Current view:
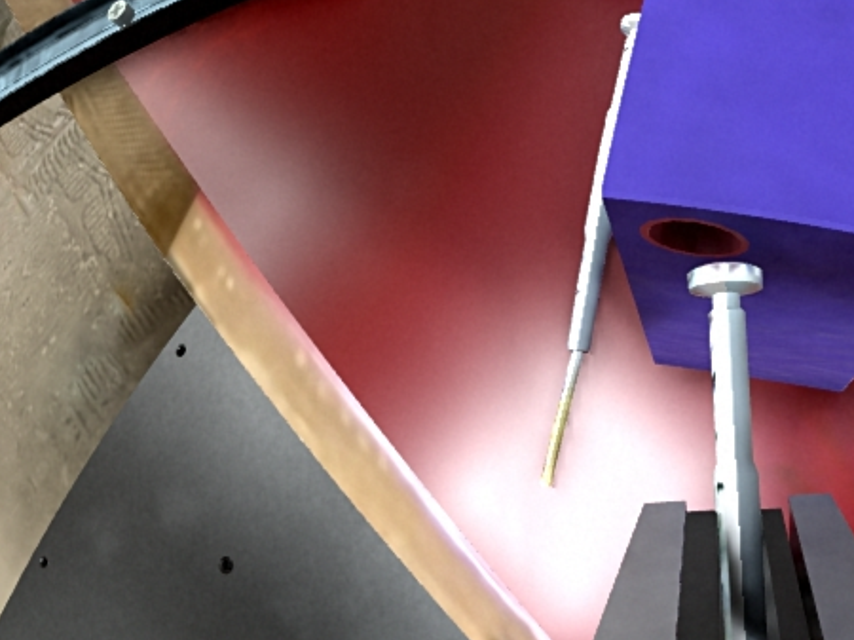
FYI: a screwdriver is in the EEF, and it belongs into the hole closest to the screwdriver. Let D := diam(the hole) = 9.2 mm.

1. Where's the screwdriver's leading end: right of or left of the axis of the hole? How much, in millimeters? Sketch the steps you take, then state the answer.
Leading end at (724, 269), hole at (694, 238)
Gap along the axis ≈ 2.7 mm
Pushed straight in, it lands at (728, 243)
Its miss has a component of 34.8 px right
Scale that way ≈ 10.37 px/mm
Offset = 34.8 / 10.37 = 3.4 mm
=> right, 3.4 mm

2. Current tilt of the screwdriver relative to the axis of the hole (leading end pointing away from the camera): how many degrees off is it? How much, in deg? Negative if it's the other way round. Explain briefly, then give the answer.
If it were straight, the screwdriver would be seen about 72° from end-on
It's seen about 76° from end-on
Its rear end leans 76 - 72 = 4° away from the camera, so its leading end points toward the camera
=> -4
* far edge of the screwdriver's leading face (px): (722, 278)
